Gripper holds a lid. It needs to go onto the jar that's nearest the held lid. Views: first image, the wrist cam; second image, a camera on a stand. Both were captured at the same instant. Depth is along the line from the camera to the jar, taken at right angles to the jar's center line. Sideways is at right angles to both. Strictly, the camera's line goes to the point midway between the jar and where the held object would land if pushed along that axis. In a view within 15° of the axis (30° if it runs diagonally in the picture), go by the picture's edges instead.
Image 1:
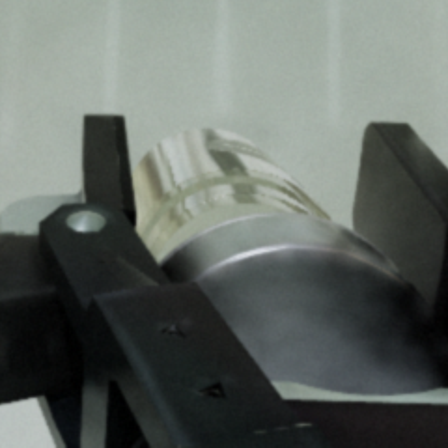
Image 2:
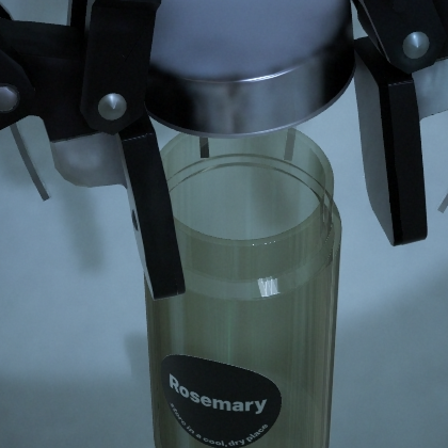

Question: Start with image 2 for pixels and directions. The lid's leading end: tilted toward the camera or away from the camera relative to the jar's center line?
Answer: Toward

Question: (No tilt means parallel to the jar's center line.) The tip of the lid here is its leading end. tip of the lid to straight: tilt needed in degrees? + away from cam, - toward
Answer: +5°

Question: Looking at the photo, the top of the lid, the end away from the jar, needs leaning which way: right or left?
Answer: right

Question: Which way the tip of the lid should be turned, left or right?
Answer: It should be turned to the left.

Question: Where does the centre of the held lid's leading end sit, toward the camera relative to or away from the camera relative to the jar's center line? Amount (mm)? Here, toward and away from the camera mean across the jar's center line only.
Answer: Toward, 0.5 mm

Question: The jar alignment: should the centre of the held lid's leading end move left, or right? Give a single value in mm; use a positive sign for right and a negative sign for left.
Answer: -0.3
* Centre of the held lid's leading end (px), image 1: (270, 357)
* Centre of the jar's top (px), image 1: (246, 301)
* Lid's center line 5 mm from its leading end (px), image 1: (278, 372)
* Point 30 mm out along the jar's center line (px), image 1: (271, 359)
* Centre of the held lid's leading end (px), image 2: (243, 68)
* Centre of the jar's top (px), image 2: (241, 178)
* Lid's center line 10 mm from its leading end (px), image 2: (237, 26)
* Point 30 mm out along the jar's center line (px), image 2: (241, 68)
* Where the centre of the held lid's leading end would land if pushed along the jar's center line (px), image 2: (243, 179)
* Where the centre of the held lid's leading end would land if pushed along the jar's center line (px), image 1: (245, 298)
